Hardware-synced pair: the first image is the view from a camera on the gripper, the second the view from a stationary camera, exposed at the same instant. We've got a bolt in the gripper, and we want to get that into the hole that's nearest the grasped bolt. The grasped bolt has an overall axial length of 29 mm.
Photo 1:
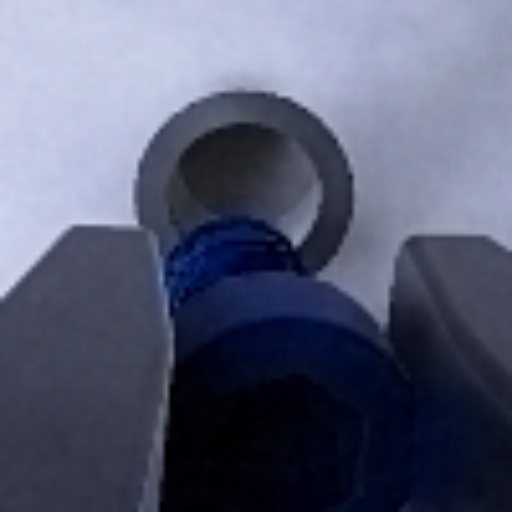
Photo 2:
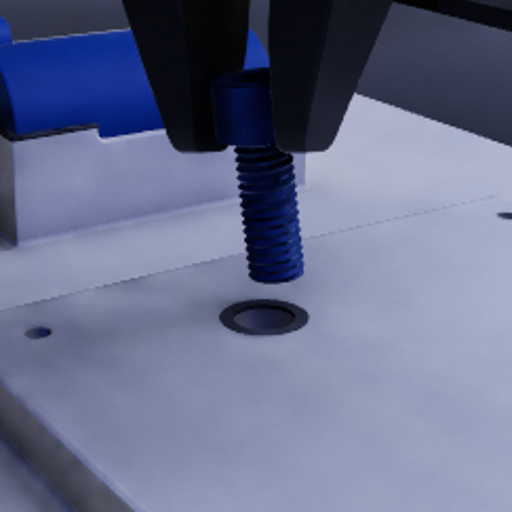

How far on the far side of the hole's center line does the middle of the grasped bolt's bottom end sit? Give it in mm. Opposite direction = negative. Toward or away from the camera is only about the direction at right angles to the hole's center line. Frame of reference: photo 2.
3

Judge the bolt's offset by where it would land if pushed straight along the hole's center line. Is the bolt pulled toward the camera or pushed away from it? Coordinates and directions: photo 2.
pushed

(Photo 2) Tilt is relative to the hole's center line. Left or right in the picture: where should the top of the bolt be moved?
Right

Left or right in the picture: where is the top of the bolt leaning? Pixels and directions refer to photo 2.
Left
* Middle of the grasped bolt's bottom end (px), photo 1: (231, 283)
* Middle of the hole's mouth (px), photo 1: (244, 196)
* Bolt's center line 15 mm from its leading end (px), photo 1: (256, 362)
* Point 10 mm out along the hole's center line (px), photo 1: (238, 245)
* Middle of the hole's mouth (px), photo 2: (264, 316)
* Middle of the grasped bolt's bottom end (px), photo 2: (277, 274)
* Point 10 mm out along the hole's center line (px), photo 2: (264, 249)
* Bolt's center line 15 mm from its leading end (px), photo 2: (265, 172)
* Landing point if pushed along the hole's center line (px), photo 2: (276, 307)
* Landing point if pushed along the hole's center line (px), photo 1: (235, 257)
